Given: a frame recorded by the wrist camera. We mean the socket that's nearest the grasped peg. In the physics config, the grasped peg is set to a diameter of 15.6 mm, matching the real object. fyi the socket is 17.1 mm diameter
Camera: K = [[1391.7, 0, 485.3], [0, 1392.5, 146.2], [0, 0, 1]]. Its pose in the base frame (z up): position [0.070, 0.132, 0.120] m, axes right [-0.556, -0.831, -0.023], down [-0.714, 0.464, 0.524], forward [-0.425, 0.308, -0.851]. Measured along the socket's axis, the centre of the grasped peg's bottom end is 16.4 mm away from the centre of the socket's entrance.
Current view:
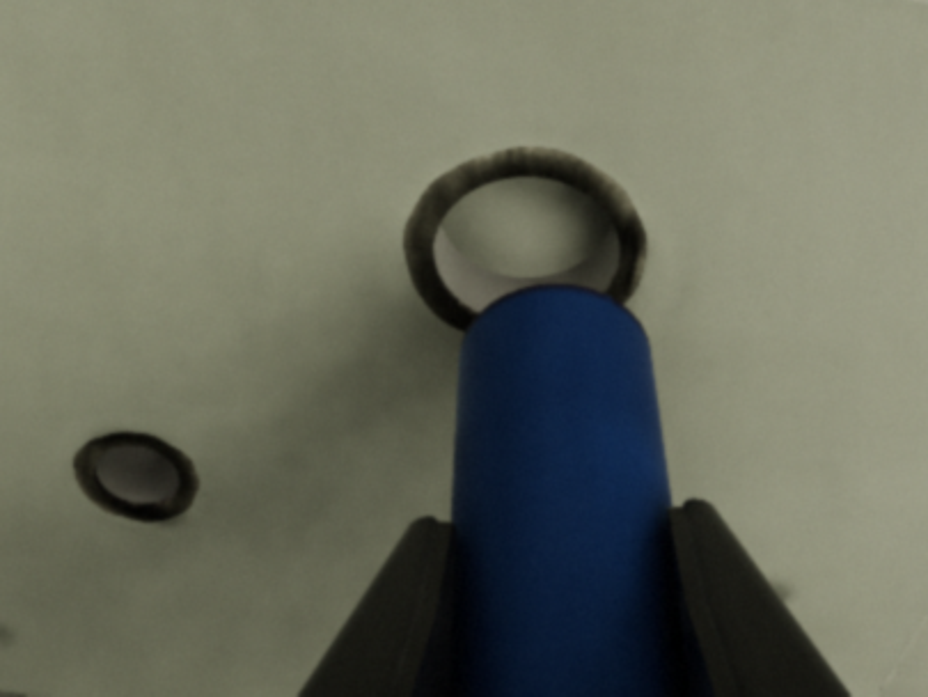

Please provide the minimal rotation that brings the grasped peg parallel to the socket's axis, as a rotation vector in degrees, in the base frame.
[-1, -1, 0]
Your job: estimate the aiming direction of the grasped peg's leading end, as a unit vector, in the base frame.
[-0.01, 0.02, -1.00]
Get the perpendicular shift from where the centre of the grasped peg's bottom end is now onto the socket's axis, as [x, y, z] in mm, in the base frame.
[-0.2, 2.8, 0.0]
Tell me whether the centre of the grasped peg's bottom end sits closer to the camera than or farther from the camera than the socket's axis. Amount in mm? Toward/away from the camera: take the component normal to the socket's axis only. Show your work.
Leading end at (554, 357), socket at (526, 255)
Gap along the axis ≈ 16.4 mm
Pushed straight in, it lands at (551, 240)
Its miss has a component of 14.8 px closer to the camera
Scale that way ≈ 8.85 px/mm
Offset = 14.8 / 8.85 = 1.7 mm
So: closer, 1.7 mm
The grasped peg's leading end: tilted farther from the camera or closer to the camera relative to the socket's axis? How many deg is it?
farther, 1 degree
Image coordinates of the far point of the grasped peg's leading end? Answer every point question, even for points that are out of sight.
(555, 430)
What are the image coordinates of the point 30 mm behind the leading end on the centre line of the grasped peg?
(568, 662)
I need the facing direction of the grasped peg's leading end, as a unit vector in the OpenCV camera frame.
[0.01, -0.51, 0.86]
